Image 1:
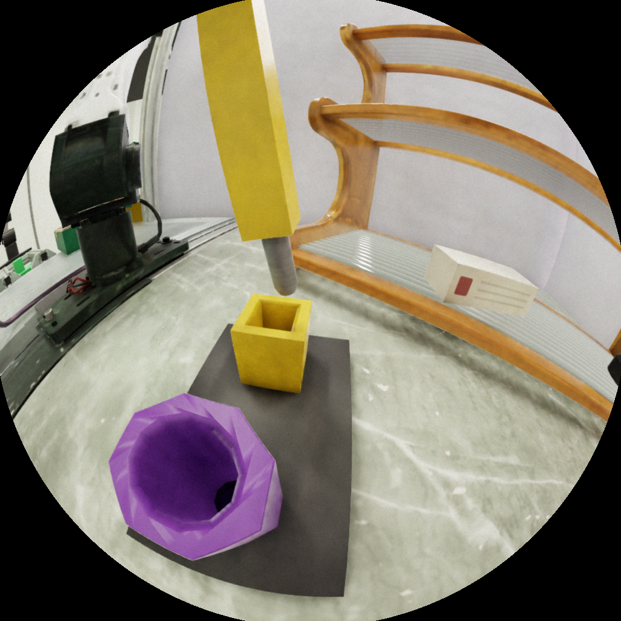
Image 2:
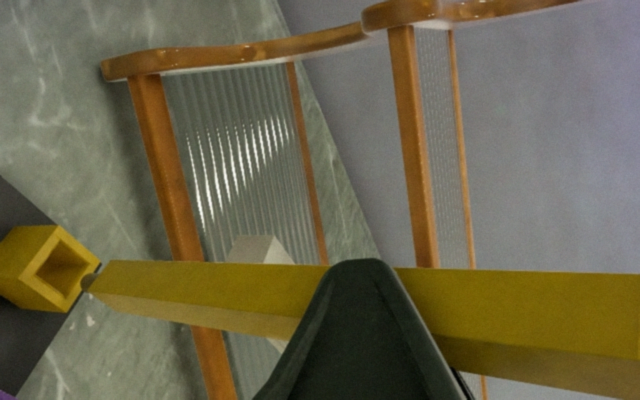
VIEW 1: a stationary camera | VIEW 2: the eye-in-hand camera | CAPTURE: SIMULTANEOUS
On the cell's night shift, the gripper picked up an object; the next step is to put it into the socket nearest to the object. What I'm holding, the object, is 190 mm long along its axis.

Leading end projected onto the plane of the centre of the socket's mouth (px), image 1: (286, 319)
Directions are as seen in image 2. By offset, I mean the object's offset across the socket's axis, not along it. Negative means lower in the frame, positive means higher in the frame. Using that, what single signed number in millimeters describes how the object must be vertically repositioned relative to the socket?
+5.0 mm
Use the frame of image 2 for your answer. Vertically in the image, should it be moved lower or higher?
Higher
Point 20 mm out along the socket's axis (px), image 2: (96, 270)
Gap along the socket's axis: 11.9 mm
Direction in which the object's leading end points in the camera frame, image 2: [-0.76, 0.07, 0.65]
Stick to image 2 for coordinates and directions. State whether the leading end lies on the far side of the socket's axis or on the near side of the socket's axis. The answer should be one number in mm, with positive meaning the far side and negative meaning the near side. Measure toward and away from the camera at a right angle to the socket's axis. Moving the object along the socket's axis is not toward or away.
2.9
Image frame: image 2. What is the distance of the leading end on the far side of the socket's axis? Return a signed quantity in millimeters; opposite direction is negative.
2.9
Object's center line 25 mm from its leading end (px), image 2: (117, 285)
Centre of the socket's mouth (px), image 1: (274, 313)
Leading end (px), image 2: (87, 282)
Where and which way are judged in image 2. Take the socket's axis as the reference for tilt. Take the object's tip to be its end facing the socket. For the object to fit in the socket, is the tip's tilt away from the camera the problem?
Yes
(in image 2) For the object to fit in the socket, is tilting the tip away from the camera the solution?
No
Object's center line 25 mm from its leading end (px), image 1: (271, 219)
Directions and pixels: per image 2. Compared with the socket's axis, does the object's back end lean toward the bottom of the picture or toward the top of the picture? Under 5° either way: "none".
none
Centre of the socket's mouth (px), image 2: (63, 269)
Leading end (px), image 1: (287, 291)
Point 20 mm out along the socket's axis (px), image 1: (274, 264)
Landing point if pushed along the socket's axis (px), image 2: (67, 281)
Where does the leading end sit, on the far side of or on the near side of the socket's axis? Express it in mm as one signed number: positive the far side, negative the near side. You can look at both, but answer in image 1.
-3.8
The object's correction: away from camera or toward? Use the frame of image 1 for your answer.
Away from the camera.
